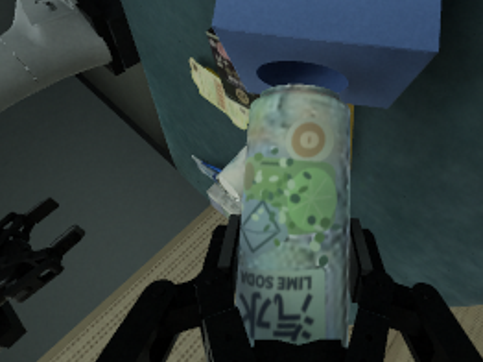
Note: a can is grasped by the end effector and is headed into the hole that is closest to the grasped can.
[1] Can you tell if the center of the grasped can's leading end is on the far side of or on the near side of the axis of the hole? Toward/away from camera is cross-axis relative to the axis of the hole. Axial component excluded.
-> near side
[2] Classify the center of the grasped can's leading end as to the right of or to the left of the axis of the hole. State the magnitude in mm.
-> 0 mm
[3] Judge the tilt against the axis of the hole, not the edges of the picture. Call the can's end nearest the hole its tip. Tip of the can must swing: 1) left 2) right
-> 2
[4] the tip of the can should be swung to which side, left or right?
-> right
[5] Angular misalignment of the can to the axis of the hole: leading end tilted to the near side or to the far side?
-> far side
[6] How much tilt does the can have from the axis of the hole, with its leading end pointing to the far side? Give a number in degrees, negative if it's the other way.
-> 2
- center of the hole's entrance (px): [302, 79]
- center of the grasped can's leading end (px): [300, 97]
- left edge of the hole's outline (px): [256, 73]
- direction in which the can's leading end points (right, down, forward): [0.03, -0.98, 0.21]
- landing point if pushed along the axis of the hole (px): [304, 69]
